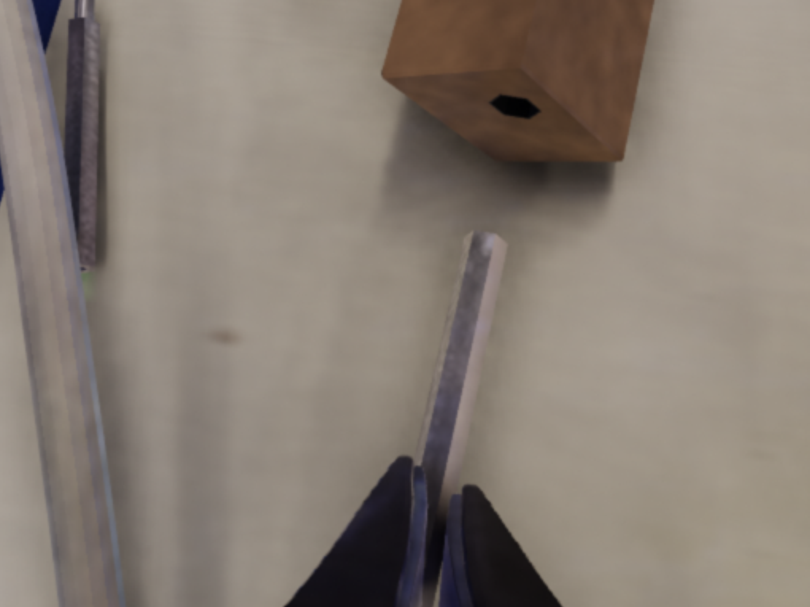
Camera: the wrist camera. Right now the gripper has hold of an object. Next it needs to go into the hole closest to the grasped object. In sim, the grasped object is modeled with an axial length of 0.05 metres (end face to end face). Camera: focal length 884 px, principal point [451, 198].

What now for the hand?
Swing the object's tail end 8° farther from the camera, pivoting on its leading end. Move the object 0.5 mm closer to the camera. Then guide it straight in.
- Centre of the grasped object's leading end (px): [486, 240]
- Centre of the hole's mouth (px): [515, 107]
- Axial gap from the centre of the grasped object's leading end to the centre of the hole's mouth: 18.1 mm
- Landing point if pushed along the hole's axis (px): [516, 109]
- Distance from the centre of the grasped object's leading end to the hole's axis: 0.6 mm
